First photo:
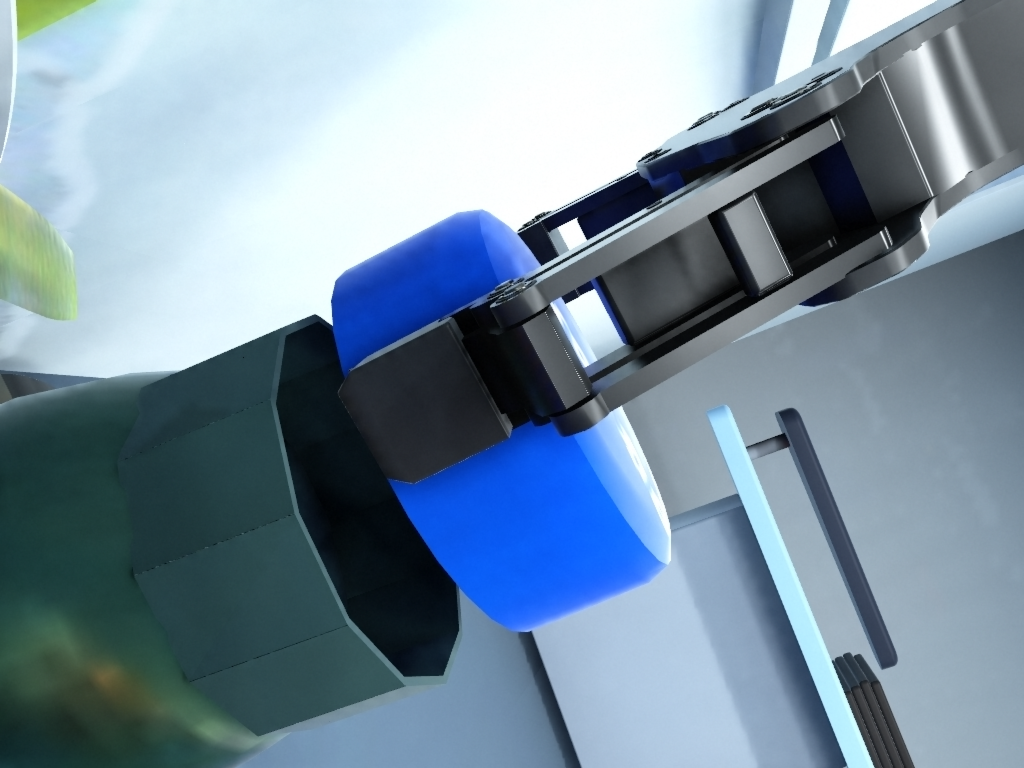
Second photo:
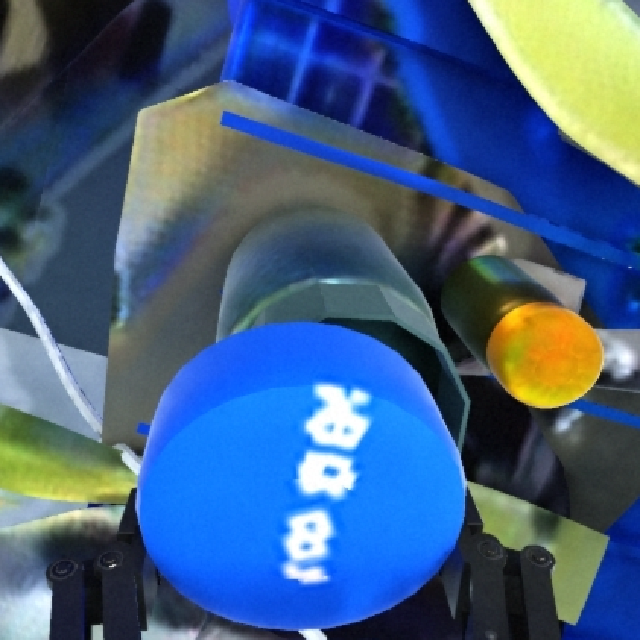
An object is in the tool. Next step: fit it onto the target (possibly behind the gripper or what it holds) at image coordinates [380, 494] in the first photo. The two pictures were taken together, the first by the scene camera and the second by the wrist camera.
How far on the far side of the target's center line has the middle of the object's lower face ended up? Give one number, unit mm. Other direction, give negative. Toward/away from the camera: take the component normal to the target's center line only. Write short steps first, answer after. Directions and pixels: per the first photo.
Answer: The first photo: leading end at (445, 445), target at (380, 494)
The second photo: leading end at (296, 447), target at (348, 426)
Let g be the gap along the axis, d the offset away from the first photo's camera, and s the offset downward in the first photo
s ≈ -4.0 mm
In the first photo it looks 14.4 mm out along the axis: 0.94 g + 0.34 d = 14.4
In the second photo it looks -14.2 mm across the axis (right is positive): -0.87 d + 0.49 s = -14.2
Solving: g = 10.2 mm, d = 14.1 mm
Final answer: 14.1

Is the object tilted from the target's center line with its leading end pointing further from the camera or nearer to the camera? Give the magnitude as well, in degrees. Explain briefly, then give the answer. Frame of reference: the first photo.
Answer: If it were straight, the object would be seen about 75° from end-on
It's seen about 74° from end-on
Its rear end leans 75 - 74 = 1° nearer to the camera, so its leading end points further from the camera
Final answer: further, 1 deg

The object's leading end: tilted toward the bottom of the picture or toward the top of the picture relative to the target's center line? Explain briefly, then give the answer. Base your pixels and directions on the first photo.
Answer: Leading end at (445, 445)
10 mm back along its center line: (492, 421)
If it were straight, that would be at (494, 426)
The difference has a component of 5.3 px toward the top of the picture
At about 5.46 px/mm, that's 5.3 / 5.46 = 1.0 mm
Its rear end leans asin(1.0 / 10) = 6° that way, so its leading end points toward the bottom of the picture
Final answer: down
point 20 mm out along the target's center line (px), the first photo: (485, 453)
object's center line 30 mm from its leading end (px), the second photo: (302, 533)
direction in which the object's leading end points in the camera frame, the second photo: [-0.04, -0.44, 0.90]
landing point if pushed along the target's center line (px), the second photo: (294, 427)
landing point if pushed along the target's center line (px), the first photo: (396, 464)

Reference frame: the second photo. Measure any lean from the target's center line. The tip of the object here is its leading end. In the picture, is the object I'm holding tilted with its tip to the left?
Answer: No

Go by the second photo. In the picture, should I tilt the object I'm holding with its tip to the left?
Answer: Yes
